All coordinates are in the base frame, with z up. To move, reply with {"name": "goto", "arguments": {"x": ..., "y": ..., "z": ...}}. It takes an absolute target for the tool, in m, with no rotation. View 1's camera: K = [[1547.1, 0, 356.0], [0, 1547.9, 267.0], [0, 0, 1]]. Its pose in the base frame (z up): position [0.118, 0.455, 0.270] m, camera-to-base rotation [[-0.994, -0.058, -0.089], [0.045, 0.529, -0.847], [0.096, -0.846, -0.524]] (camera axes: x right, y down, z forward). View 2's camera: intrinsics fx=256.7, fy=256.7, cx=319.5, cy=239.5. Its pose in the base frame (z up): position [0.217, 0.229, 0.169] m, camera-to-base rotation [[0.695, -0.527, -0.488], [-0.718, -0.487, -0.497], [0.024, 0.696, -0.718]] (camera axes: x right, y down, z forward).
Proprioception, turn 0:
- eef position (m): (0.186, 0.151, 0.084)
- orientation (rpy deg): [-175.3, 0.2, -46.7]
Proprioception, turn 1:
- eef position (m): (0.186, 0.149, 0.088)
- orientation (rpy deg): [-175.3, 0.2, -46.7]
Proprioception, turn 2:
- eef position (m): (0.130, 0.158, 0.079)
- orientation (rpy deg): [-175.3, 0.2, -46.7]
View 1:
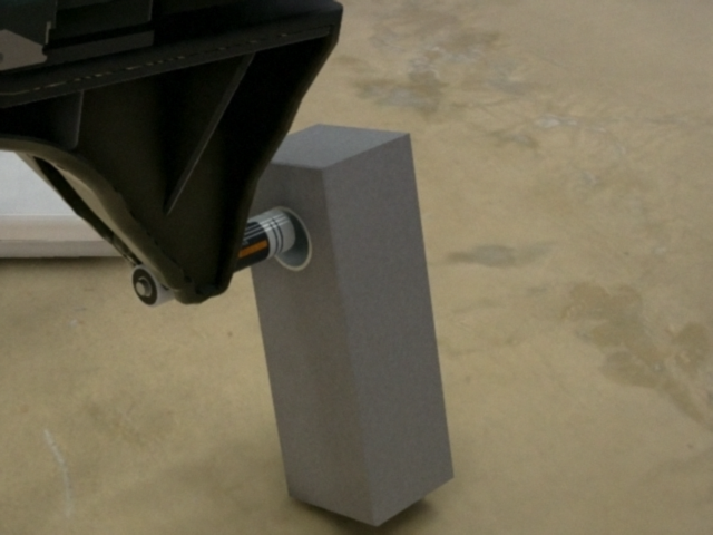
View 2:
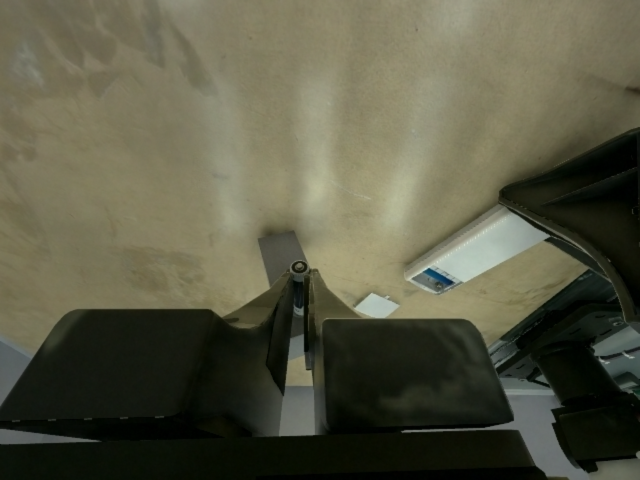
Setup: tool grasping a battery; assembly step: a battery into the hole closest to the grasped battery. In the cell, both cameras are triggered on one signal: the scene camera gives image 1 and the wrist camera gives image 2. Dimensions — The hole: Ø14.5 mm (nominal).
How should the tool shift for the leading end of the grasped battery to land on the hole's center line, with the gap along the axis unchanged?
{"name": "goto", "arguments": {"x": 0.129, "y": 0.159, "z": 0.076}}
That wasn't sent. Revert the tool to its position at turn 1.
{"name": "goto", "arguments": {"x": 0.186, "y": 0.149, "z": 0.088}}
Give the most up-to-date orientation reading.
[-175.3, 0.2, -46.7]
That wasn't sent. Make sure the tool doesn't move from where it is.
{"name": "goto", "arguments": {"x": 0.130, "y": 0.158, "z": 0.079}}
